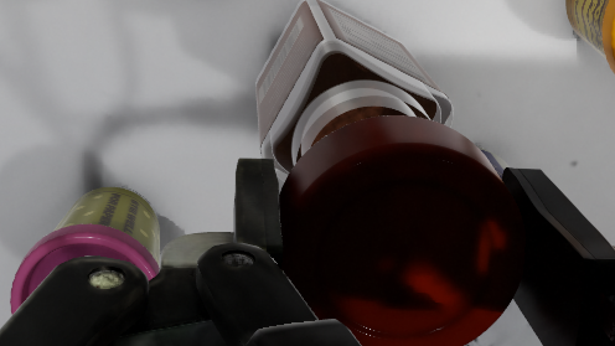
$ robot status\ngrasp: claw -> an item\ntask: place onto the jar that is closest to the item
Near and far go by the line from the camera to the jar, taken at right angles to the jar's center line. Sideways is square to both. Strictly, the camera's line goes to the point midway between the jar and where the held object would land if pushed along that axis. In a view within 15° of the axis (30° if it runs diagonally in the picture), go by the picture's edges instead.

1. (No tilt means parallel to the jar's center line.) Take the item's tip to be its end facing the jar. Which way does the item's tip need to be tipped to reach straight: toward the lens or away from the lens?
Away from the lens, by 5°.

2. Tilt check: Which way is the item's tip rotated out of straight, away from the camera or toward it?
The tip is rotated 5° toward the camera.

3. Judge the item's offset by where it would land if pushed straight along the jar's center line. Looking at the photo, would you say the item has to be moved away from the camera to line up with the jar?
Yes

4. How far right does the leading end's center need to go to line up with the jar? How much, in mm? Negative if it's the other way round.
1
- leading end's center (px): x=389, y=221
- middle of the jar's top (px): x=371, y=169
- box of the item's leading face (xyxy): [274, 114, 504, 321]
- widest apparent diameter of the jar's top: 154 px
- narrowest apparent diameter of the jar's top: 143 px
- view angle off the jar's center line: 23 deg
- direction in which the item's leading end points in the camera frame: [0.01, -0.26, 0.96]
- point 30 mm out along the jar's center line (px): x=393, y=220

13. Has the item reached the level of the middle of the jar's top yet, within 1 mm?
no
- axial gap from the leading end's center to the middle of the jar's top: 48 mm
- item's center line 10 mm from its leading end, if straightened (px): x=398, y=245
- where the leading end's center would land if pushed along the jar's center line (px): x=355, y=138
